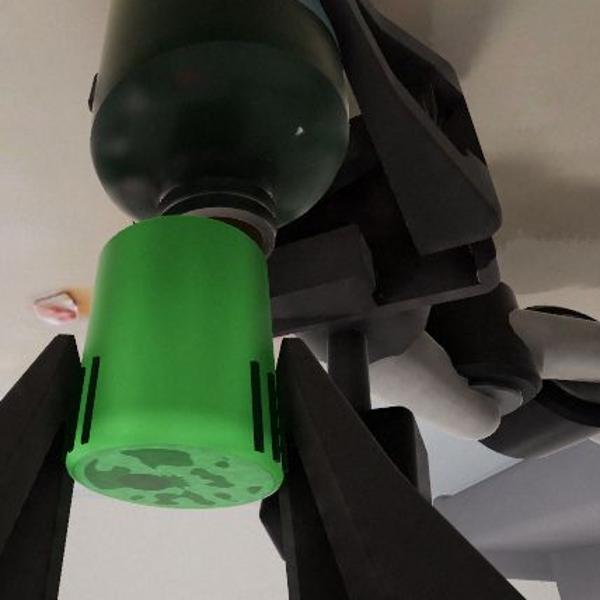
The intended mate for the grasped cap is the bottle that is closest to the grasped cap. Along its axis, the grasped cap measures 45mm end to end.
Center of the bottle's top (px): (215, 248)
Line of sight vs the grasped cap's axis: 51°
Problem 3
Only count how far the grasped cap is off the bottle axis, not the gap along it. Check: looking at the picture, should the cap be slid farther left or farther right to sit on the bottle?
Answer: Farther right
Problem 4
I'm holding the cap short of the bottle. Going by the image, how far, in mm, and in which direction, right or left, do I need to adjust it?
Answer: 7 mm, right
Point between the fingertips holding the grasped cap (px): (176, 356)
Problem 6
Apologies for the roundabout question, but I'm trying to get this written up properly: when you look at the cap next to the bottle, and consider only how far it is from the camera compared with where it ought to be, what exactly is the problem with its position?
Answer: It's too far from the camera
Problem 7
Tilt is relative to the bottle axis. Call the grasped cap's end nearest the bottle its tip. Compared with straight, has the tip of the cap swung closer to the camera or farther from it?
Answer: farther
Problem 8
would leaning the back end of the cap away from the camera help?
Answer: yes
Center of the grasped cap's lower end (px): (180, 274)
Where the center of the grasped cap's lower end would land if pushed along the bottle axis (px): (181, 255)
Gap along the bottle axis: 5 mm
